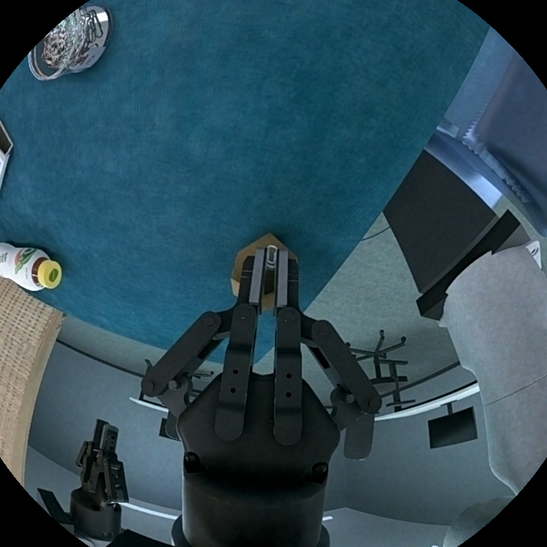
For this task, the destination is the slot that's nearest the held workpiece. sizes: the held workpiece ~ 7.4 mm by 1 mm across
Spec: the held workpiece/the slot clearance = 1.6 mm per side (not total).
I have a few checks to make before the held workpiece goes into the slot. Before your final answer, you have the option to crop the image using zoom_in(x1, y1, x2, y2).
zoom_in(210, 210, 310, 310)
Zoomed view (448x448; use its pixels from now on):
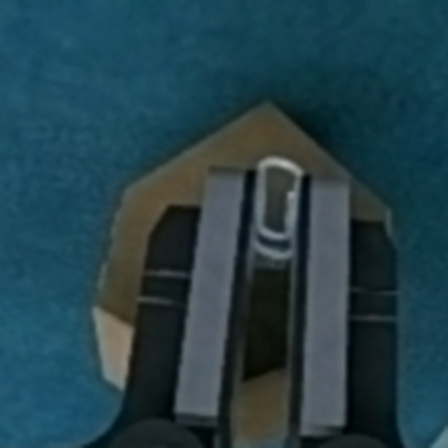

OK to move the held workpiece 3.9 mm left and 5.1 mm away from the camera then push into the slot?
Not yet. Swing the held workpiece's tail end 16 deg away from the camera, pivoting on its leading end. Roll it 11 deg counterclockwise, as seen from its tail end. Then make that move, and slide it straight in.

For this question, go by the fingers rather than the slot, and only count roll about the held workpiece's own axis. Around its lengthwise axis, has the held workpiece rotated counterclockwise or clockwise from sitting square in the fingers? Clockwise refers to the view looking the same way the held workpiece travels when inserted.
clockwise

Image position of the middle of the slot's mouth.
[248, 255]

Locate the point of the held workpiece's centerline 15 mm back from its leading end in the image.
[275, 208]

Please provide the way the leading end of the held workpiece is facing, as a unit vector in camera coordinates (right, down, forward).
[-0.04, 0.43, 0.90]

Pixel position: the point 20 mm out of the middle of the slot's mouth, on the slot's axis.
[250, 164]

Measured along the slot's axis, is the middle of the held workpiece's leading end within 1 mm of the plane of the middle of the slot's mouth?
no

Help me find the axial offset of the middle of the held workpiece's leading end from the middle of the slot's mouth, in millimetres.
5.5

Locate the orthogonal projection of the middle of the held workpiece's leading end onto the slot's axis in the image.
[249, 232]

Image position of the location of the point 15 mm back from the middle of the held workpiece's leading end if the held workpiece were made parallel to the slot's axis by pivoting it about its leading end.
[275, 186]

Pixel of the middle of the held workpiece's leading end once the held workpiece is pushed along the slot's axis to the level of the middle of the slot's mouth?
[271, 278]
